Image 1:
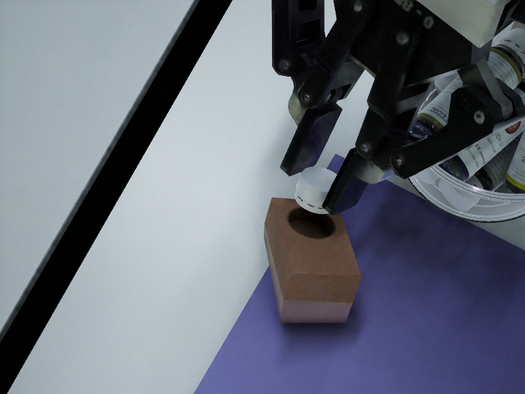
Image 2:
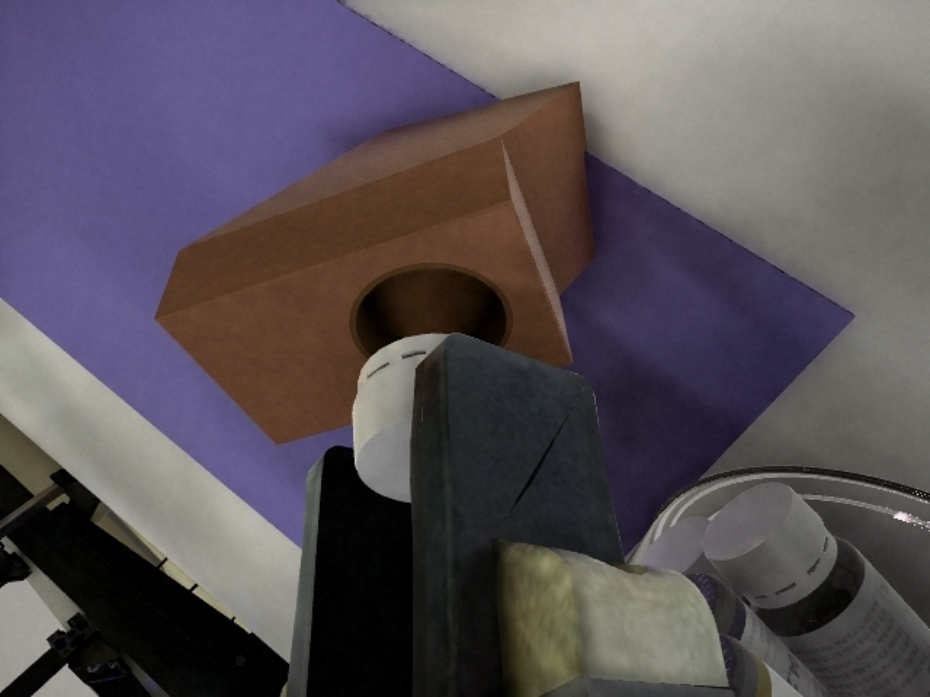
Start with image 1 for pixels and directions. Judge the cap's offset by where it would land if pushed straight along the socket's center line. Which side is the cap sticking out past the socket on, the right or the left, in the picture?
left
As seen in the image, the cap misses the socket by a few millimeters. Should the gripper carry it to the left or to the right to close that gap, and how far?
To the right, 1.6 mm
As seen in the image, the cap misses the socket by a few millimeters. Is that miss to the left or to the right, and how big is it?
To the left, 1.6 mm
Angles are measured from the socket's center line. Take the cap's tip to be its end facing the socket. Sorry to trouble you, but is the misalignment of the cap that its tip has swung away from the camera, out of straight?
No
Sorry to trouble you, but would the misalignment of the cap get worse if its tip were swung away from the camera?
No
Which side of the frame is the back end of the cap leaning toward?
Right
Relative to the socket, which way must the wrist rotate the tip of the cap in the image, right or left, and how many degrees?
Right, 2 degrees
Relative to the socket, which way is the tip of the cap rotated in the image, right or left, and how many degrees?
Left, 2 degrees
